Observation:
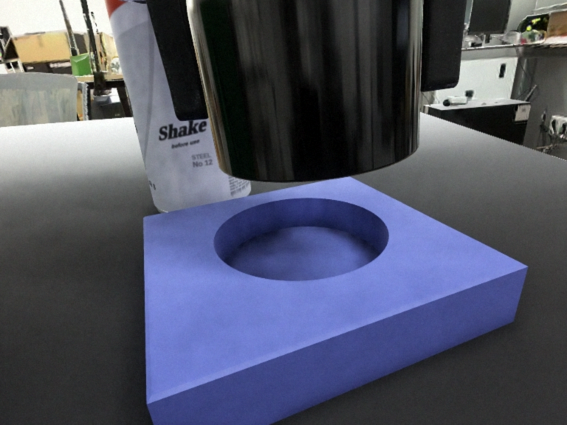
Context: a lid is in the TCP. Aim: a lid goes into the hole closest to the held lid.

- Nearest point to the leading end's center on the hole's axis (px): [295, 146]
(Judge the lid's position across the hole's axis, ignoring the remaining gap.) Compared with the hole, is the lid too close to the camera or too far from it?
Too close
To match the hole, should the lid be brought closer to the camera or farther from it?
Farther
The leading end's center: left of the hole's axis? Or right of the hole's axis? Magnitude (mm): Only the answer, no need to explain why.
Right, 5.5 mm
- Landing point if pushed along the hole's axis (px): [317, 235]
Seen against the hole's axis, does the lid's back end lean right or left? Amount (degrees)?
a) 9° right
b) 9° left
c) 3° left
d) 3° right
c
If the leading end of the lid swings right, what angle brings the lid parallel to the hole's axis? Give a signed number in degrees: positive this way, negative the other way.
-3
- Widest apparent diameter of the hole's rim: 175 px
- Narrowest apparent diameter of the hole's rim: 82 px
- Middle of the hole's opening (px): [299, 230]
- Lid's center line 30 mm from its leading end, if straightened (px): [311, 24]
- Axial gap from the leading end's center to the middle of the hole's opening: 26.8 mm
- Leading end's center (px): [315, 149]
